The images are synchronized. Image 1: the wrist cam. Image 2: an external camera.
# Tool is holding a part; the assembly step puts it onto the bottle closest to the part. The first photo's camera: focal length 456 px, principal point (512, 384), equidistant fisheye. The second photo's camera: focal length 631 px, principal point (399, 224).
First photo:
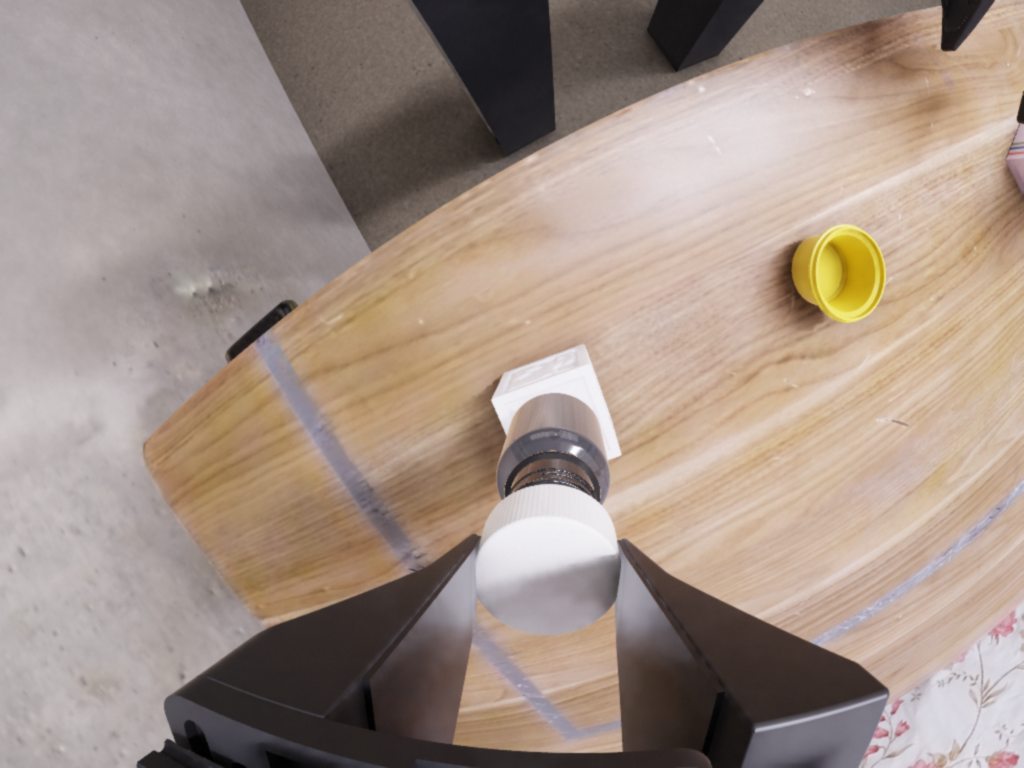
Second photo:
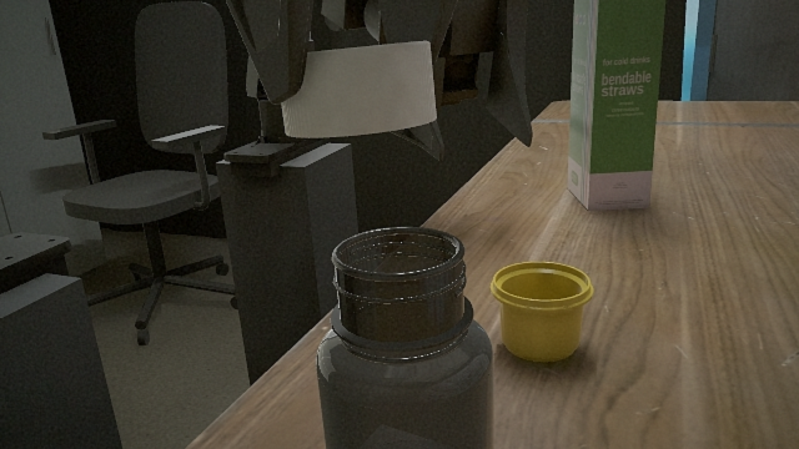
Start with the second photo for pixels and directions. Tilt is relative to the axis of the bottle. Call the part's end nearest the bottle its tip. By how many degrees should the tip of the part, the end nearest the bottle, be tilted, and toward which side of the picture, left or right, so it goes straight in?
2° to the left
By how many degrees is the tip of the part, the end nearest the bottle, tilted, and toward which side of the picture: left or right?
2° to the right
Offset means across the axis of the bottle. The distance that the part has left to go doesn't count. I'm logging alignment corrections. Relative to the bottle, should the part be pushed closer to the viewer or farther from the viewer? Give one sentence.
It should be pushed closer to the viewer.
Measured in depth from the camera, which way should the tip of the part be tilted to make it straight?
Away from the camera
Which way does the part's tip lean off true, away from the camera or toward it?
Toward
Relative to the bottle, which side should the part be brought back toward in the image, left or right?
Right
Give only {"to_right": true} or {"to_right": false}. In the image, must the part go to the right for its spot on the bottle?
{"to_right": true}
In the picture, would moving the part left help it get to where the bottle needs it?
No
